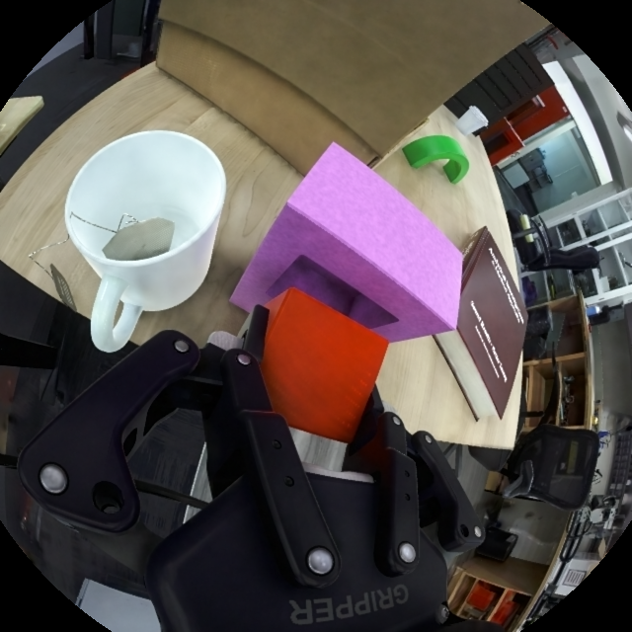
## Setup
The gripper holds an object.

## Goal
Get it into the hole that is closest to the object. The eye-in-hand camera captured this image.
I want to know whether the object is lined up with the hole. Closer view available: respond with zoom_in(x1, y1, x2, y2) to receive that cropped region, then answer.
zoom_in(180, 210, 480, 510)
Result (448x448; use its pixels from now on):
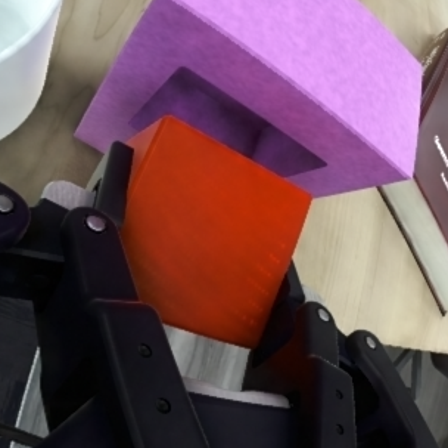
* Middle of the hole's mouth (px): (217, 141)
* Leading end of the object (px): (210, 164)
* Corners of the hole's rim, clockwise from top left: (182, 64), (330, 165), (238, 190), (125, 123)
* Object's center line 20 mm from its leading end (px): (187, 219)
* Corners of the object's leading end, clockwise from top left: (125, 140), (169, 109), (315, 193), (235, 197)
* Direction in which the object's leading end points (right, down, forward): [0.37, -0.89, 0.27]
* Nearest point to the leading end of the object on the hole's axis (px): (209, 160)
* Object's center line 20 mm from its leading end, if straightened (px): (187, 217)
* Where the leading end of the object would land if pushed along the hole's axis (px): (217, 145)

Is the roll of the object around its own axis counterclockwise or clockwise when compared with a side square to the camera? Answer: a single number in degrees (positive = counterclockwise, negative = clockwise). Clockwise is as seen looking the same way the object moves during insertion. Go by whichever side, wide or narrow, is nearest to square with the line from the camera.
-21

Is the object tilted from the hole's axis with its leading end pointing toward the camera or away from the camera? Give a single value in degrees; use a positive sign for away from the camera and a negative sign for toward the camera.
-7

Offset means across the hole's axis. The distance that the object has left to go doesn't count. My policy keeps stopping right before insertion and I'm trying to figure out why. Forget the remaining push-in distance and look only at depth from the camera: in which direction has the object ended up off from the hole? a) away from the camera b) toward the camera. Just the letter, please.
a

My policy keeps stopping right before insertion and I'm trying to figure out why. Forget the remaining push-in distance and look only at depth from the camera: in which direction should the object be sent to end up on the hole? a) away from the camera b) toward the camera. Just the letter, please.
b
